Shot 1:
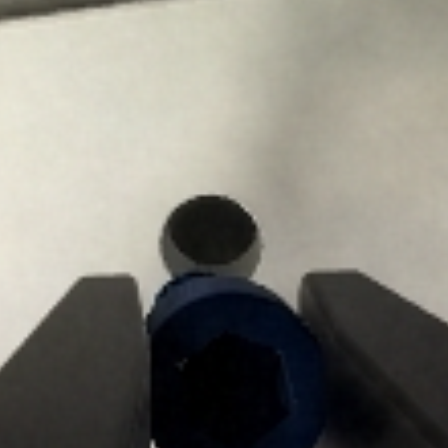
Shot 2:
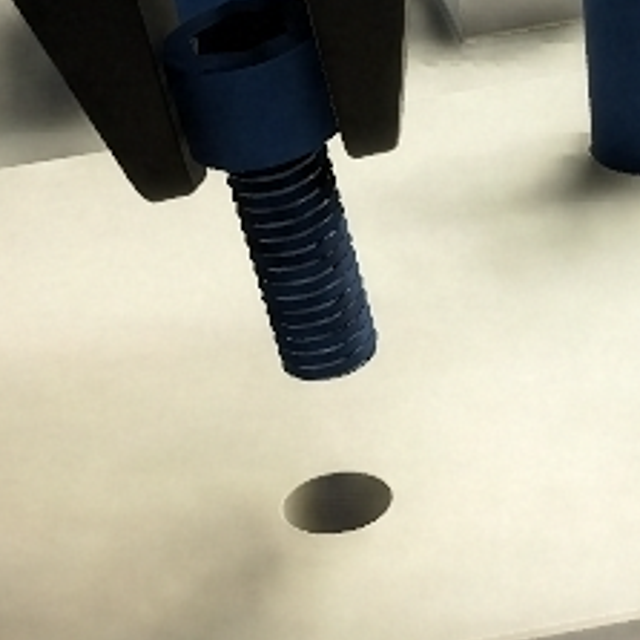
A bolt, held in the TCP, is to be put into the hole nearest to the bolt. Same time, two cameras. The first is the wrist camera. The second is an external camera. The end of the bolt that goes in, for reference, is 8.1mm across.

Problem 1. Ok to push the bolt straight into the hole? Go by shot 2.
Not yet. Tilt the bolt's rear end 6° right and 3° to the far side, pivoting on its leading end. Move the bolt 1 mm left and 4 mm to the near side. Then guide it straight in.
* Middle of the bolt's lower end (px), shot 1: [198, 319]
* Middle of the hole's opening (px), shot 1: [211, 245]
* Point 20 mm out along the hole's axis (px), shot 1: [209, 290]
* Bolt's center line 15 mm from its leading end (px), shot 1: [214, 352]
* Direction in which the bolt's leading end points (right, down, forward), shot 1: [0.05, 0.10, 0.99]
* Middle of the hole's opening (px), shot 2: [336, 501]
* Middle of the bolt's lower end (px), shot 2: [331, 355]
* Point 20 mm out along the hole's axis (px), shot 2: [302, 285]
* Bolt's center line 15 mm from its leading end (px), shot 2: [285, 194]
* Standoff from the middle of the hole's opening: 11 mm
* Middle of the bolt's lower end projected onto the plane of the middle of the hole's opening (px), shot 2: [349, 472]
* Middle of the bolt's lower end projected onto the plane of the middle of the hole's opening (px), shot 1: [200, 291]

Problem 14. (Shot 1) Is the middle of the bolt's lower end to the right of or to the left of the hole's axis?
Left

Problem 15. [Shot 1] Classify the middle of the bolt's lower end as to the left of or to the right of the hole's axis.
Left
